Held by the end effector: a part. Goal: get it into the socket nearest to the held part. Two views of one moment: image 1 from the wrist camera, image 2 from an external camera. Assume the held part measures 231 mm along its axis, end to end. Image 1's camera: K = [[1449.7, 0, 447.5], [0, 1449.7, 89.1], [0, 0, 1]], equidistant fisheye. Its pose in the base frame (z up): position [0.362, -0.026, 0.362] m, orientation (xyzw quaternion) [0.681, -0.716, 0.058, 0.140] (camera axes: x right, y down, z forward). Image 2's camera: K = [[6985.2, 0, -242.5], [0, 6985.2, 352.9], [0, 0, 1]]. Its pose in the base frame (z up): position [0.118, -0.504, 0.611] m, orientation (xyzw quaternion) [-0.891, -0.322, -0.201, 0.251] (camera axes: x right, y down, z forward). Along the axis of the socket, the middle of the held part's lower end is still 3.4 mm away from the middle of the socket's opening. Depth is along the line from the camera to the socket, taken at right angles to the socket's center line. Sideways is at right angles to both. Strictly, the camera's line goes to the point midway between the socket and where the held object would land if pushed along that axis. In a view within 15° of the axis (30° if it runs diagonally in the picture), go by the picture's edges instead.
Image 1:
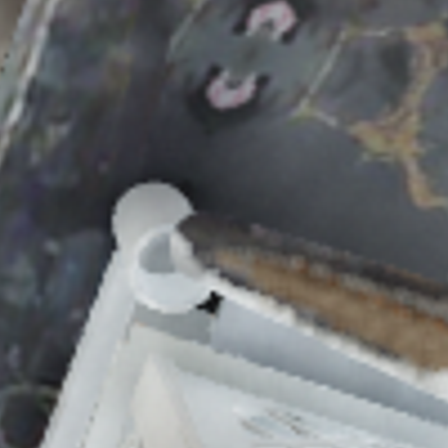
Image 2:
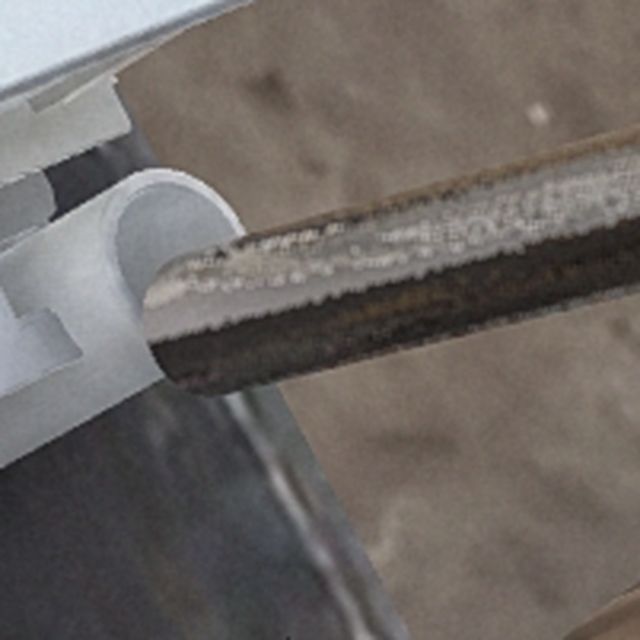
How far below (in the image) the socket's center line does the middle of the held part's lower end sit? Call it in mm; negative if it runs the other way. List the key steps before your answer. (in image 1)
Leading end at [204, 246], socket at [173, 268]
Gap along the axis ≈ 3.4 mm
Pushed straight in, it lands at [202, 242]
Its miss has a component of 24.5 px toward the top of the picture
Scale that way ≈ 4.45 px/mm
Offset = 24.5 / 4.45 = 5.5 mm
Answer: -5.5

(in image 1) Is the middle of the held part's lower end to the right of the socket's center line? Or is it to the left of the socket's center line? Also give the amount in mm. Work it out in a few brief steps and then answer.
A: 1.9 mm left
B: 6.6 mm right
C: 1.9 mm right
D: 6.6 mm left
Leading end at [204, 246], socket at [173, 268]
Gap along the axis ≈ 3.4 mm
Pushed straight in, it lands at [202, 242]
Its miss has a component of 30.1 px to the right
Scale that way ≈ 4.53 px/mm
Offset = 30.1 / 4.53 = 6.6 mm
Answer: B

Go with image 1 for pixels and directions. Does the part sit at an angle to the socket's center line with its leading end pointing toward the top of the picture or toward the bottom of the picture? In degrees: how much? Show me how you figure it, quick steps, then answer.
Leading end at [204, 246]
50 mm back along its center line: [282, 276]
If it were straight, that would be at [236, 303]
The difference has a component of 22.7 px toward the top of the picture
At about 5.26 px/mm, that's 22.7 / 5.26 = 4.3 mm
Its back end leans asin(4.3 / 50) = 5° that way, so its leading end points toward the bottom of the picture
Answer: Down, 5 deg
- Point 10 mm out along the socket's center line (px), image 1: [177, 279]
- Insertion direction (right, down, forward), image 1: [-0.28, -0.11, 0.95]
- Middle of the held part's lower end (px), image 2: [205, 323]
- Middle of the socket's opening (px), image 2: [181, 257]
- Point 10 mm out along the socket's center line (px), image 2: [235, 225]
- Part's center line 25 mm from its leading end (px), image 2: [338, 288]
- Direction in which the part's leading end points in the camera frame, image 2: [-0.48, 0.14, 0.86]
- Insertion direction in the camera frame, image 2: [-0.52, 0.32, 0.79]
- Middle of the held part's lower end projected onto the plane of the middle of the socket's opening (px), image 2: [187, 333]

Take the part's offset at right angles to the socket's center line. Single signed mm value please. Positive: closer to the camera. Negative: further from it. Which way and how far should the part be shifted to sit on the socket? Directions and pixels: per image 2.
-4.5

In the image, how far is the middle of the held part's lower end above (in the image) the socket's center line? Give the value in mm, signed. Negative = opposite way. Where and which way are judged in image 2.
-7.4

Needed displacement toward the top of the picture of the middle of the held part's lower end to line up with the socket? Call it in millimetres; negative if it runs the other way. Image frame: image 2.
7.4
